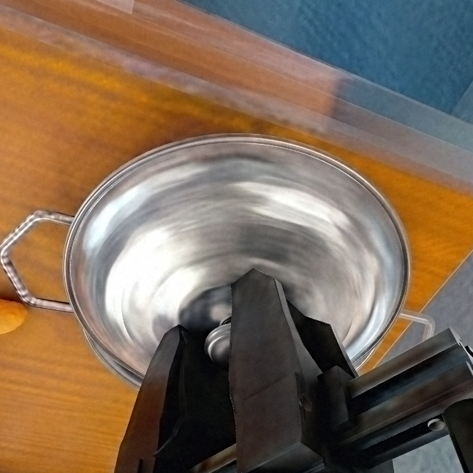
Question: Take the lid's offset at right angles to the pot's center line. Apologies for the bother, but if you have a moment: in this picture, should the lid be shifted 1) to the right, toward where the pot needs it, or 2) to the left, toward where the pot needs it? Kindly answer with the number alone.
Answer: 2

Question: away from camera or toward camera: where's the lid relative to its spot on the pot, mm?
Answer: toward camera, 19.6 mm
